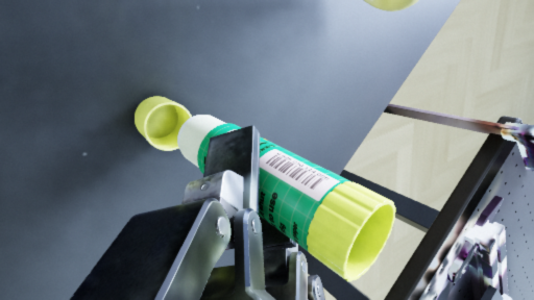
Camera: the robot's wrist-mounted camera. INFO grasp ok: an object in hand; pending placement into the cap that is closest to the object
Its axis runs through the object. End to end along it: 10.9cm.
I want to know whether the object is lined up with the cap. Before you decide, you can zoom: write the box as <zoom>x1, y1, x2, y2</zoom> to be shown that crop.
<zoom>100, 20, 380, 300</zoom>
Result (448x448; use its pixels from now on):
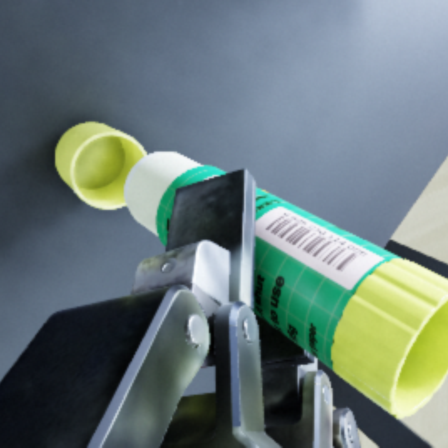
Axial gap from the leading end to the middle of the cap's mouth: 28.2 mm

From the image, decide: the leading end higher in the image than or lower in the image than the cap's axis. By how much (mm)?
0.0 mm
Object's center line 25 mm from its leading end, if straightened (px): (185, 204)
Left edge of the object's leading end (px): (122, 193)

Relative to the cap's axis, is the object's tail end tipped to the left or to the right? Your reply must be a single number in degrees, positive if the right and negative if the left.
+10

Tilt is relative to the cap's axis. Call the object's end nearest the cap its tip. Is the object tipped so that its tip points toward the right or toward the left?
Its tip points toward the left.

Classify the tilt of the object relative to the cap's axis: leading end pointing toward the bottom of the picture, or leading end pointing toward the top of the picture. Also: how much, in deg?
7° up

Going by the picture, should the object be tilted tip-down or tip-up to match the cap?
tip-down
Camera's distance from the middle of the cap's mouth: 20.5 cm
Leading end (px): (155, 185)
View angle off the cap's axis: 20°
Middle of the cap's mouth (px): (111, 171)
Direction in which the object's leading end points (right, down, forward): [-0.67, -0.35, 0.65]
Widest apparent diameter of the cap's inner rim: 74 px
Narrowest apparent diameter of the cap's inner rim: 69 px
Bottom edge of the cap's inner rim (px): (115, 205)
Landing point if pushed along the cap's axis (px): (129, 168)
